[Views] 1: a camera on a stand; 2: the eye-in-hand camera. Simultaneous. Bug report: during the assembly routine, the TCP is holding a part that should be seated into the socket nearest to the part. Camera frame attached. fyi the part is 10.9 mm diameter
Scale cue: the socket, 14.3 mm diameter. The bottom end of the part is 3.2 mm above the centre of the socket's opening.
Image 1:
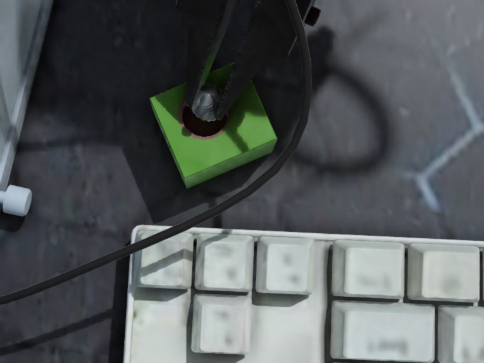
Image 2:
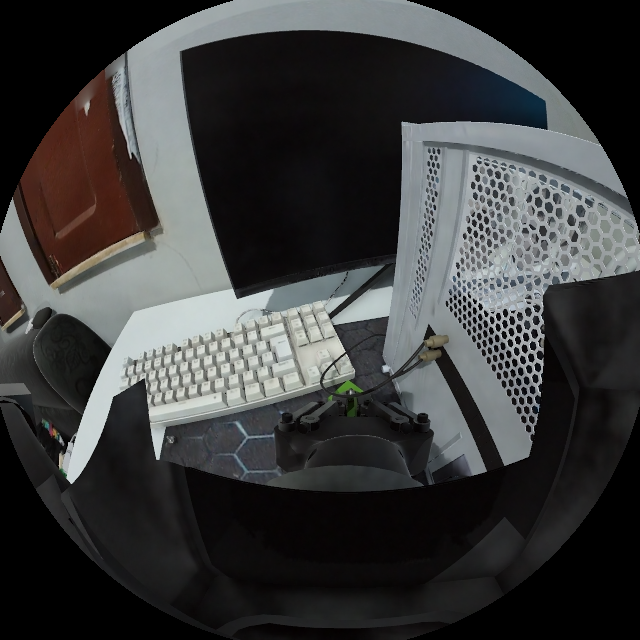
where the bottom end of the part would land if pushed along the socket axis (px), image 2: x=350, y=398
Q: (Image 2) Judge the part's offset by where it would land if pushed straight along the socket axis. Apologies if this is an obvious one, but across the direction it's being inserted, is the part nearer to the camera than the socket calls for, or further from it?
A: nearer
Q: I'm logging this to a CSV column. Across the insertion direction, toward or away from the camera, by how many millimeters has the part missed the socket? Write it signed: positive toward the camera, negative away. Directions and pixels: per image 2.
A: 3.0
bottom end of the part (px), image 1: x=209, y=103
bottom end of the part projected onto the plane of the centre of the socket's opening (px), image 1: x=209, y=105
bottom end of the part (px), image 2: x=350, y=396
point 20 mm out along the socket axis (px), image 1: x=203, y=100
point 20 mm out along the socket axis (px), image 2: x=351, y=386
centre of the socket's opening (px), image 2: x=350, y=395
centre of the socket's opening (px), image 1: x=204, y=113
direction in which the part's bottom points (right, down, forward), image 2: [0.04, 0.84, 0.55]
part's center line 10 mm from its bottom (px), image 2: x=350, y=391
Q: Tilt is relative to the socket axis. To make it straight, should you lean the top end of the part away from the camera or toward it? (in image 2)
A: toward
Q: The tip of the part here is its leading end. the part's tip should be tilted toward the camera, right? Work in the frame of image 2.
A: no
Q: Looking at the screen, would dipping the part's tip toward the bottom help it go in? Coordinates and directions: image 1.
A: Yes
